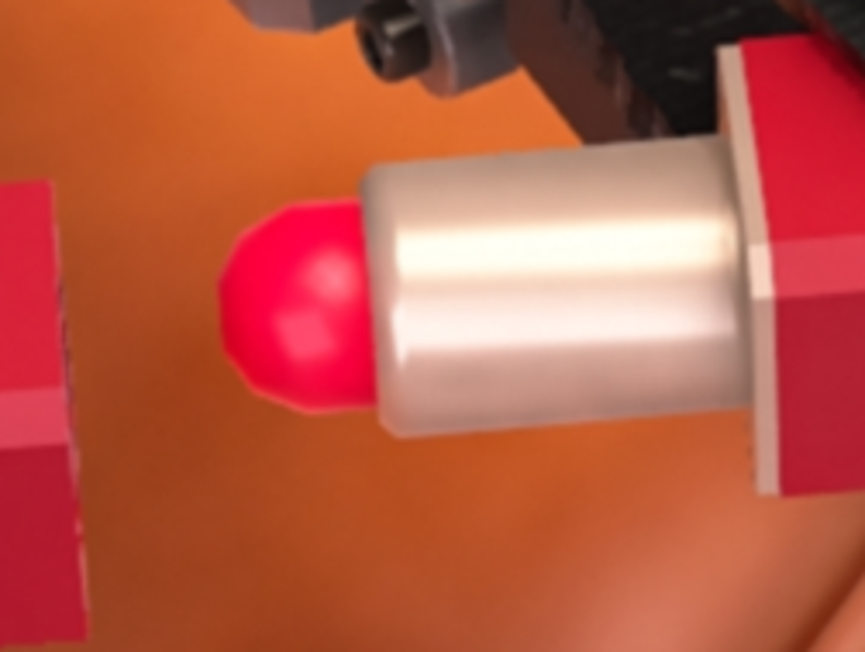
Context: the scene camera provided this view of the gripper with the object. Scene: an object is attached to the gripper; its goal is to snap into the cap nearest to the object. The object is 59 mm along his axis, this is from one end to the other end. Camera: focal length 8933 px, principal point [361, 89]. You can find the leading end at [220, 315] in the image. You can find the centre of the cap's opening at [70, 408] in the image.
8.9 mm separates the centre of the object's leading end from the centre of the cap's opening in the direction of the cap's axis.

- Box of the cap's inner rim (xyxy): [57, 263, 82, 554]
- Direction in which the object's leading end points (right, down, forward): [-1.00, 0.09, -0.02]
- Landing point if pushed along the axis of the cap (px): [63, 328]
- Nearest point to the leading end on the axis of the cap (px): [226, 395]
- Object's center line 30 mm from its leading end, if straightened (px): [745, 272]
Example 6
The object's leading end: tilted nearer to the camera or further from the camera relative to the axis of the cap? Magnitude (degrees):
0°
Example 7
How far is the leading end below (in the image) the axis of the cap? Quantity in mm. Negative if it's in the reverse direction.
-5
